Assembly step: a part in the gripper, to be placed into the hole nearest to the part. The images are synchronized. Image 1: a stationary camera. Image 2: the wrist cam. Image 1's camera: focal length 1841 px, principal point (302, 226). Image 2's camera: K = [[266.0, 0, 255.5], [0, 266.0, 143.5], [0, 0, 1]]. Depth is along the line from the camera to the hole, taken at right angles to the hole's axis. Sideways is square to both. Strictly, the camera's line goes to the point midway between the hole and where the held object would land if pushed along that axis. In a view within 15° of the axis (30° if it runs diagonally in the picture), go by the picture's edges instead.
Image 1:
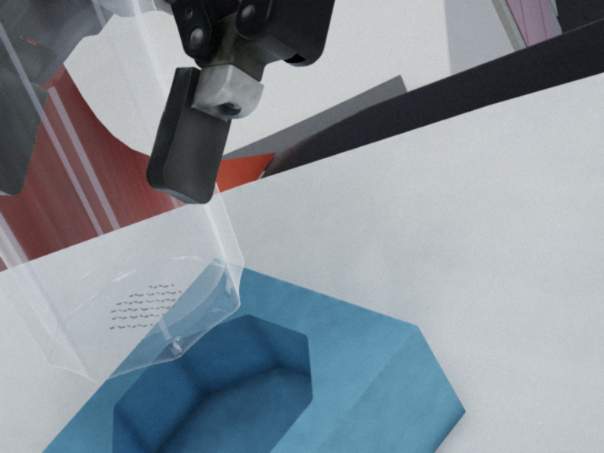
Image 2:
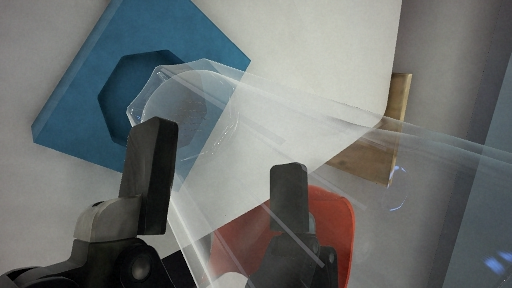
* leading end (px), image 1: (147, 314)
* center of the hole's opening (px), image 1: (210, 403)
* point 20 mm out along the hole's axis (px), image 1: (183, 364)
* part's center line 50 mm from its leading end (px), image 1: (85, 184)
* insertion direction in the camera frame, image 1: [0.41, 0.69, 0.60]
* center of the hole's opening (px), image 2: (159, 105)
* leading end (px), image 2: (188, 116)
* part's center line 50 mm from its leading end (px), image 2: (234, 157)
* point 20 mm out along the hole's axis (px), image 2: (171, 110)
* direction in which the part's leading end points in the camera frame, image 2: [-0.59, -0.45, 0.67]
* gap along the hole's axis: 45.2 mm
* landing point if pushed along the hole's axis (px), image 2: (159, 105)
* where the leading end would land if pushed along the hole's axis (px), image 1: (210, 404)
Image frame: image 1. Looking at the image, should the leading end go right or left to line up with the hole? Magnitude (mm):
right, 0.2 mm
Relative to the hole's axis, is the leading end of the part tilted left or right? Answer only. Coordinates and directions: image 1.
left
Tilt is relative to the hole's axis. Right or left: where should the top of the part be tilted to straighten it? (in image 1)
left
